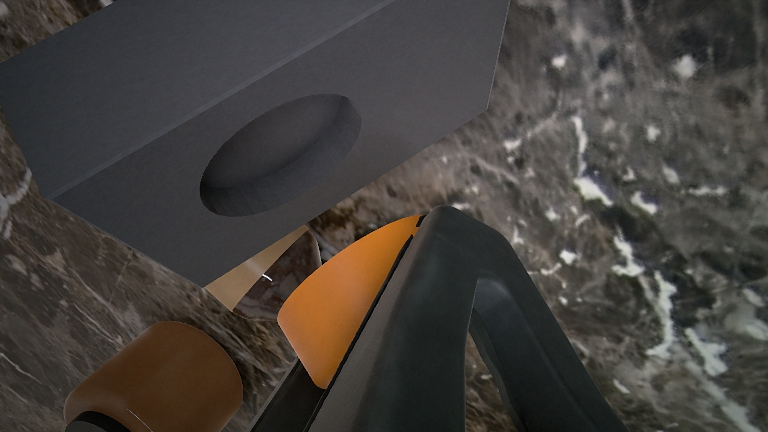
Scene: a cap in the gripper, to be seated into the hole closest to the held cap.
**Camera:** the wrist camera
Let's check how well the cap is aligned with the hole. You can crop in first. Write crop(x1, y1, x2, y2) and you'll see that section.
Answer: crop(20, 0, 440, 420)
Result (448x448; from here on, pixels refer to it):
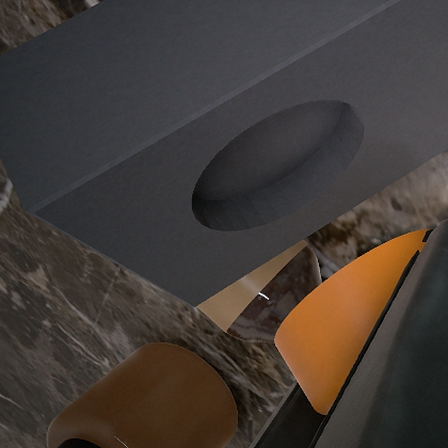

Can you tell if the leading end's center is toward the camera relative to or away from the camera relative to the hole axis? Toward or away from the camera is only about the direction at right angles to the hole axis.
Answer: toward

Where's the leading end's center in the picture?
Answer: (360, 291)

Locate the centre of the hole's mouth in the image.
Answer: (283, 170)

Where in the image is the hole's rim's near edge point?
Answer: (253, 124)

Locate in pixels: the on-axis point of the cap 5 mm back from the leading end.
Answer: (376, 315)

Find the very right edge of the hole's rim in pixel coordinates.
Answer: (363, 119)

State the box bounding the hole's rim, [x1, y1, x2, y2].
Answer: [191, 99, 364, 231]

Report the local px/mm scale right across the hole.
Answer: 5.2

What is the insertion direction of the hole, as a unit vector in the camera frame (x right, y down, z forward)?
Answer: [-0.55, -0.78, 0.31]

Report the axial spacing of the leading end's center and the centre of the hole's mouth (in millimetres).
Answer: 29.7 mm

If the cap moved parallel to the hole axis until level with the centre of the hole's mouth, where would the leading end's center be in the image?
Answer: (275, 161)

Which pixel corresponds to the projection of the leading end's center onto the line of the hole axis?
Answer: (365, 296)

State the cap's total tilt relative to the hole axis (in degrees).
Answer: 1°
